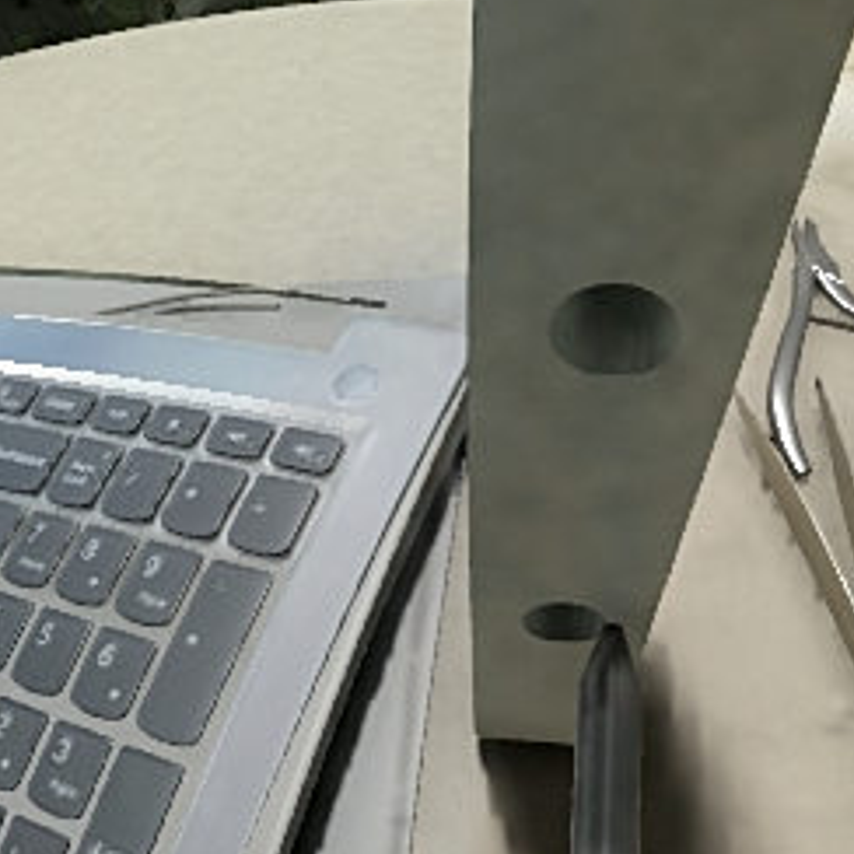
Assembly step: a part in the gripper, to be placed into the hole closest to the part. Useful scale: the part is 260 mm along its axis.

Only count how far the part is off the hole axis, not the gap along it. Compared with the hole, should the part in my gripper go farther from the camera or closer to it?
It should go farther from the camera.
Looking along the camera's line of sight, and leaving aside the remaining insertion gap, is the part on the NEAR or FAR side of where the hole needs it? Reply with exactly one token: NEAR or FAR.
NEAR
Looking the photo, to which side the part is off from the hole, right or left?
Right
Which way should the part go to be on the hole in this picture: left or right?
left
